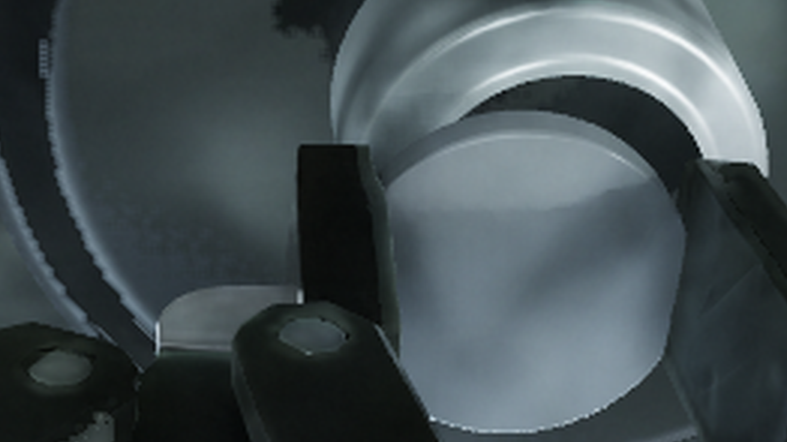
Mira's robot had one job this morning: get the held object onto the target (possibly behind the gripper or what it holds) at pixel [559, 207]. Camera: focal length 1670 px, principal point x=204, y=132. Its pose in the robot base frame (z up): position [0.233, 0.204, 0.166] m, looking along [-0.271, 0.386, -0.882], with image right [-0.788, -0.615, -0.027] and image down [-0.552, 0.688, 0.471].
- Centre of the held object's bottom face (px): x=508, y=262
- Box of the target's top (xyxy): [406, 68, 716, 332]
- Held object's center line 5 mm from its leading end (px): x=515, y=286
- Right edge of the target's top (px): x=714, y=166
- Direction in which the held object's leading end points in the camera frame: [0.02, -0.42, 0.91]
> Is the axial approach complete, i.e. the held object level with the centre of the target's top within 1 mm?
No
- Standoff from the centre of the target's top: 7.7 mm
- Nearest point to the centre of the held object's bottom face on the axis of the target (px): x=571, y=246
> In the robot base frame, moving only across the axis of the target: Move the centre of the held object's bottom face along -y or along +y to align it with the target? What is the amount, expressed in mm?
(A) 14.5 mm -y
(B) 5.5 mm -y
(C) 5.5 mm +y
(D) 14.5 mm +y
B
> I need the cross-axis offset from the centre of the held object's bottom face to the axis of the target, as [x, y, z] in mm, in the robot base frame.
[-3.7, -5.5, 0.0]
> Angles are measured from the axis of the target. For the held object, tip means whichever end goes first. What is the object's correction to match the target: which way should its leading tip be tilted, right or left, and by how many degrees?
Right, 2 degrees
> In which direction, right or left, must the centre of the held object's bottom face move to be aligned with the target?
Right
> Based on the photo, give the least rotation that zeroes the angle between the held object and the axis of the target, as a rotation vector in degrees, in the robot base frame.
[-3, -2, 0]
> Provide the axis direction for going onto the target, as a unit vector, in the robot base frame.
[0.00, 0.00, -1.00]
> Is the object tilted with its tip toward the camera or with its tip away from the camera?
It's tilted 3° with its tip away from the camera.
